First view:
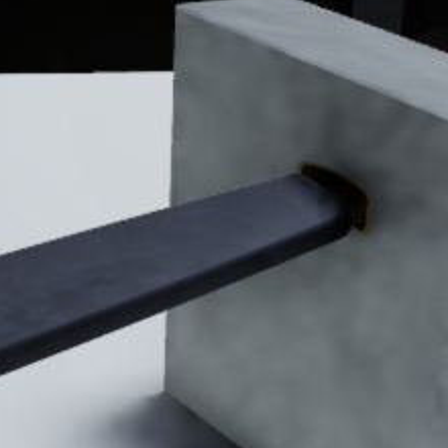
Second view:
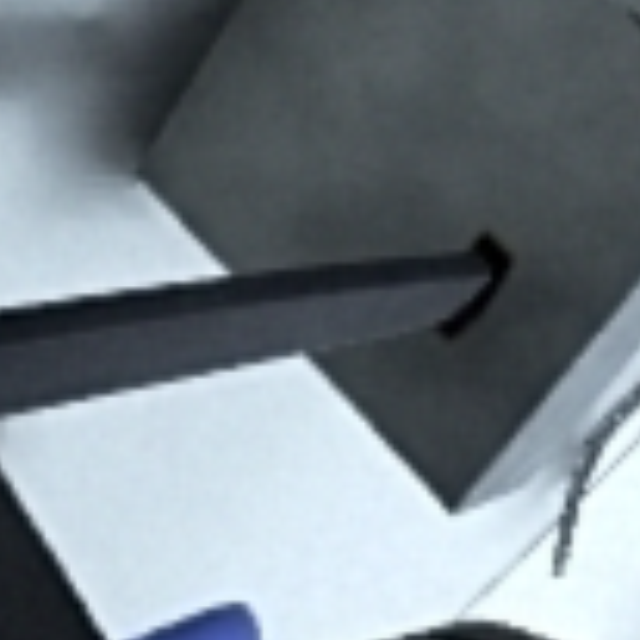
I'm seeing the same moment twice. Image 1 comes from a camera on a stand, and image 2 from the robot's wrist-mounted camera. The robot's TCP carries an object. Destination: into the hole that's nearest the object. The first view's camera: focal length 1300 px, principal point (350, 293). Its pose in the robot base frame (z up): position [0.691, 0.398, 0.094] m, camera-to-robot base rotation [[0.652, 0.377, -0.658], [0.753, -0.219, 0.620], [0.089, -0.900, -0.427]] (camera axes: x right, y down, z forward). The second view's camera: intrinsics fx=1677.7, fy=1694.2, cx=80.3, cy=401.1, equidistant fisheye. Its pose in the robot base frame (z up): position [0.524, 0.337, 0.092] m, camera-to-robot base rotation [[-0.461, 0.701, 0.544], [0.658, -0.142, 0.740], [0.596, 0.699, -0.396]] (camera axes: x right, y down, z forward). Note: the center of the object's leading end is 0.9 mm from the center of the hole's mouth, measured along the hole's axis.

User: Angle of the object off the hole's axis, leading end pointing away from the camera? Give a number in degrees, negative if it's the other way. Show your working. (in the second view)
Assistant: If it were straight, the object would be seen about 29° from end-on
It's seen about 33° from end-on
Its tail end leans 33 - 29 = 4° away from the camera, so its leading end points toward the camera
Answer: -4
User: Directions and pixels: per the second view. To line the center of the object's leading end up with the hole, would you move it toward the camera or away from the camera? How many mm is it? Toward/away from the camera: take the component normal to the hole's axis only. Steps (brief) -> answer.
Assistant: The second view: leading end at (460, 289), hole at (469, 288)
The first view: leading end at (329, 200), hole at (333, 194)
Let g be the gap along the axis, d the offset away from the second view's camera, and s the offset downward in the second view
s ≈ -0.1 mm
In the second view it looks 0.9 mm out along the axis: 0.48 g + 0.88 d = 0.9
In the first view it looks 0.6 mm out along the axis: 0.78 g - 0.26 d - 0.57 s = 0.6
Solving: g = 0.9 mm, d = 0.5 mm
Answer: 0.5 mm toward
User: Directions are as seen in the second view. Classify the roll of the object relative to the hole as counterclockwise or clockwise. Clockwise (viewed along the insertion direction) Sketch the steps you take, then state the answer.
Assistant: Across its leading end, its midline runs from (451, 274) to (469, 304)
Matched to the hole, that would run from (448, 276) to (472, 301)
So it's rolled about 13° clockwise
Answer: Clockwise
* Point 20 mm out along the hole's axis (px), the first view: (185, 228)
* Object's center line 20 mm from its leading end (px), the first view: (186, 247)
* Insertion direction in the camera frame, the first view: [0.75, -0.22, 0.62]
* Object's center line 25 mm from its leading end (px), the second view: (312, 314)
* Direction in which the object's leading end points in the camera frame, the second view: [0.71, -0.14, 0.69]
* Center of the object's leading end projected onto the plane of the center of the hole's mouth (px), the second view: (464, 288)
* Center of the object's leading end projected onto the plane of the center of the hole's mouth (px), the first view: (334, 199)
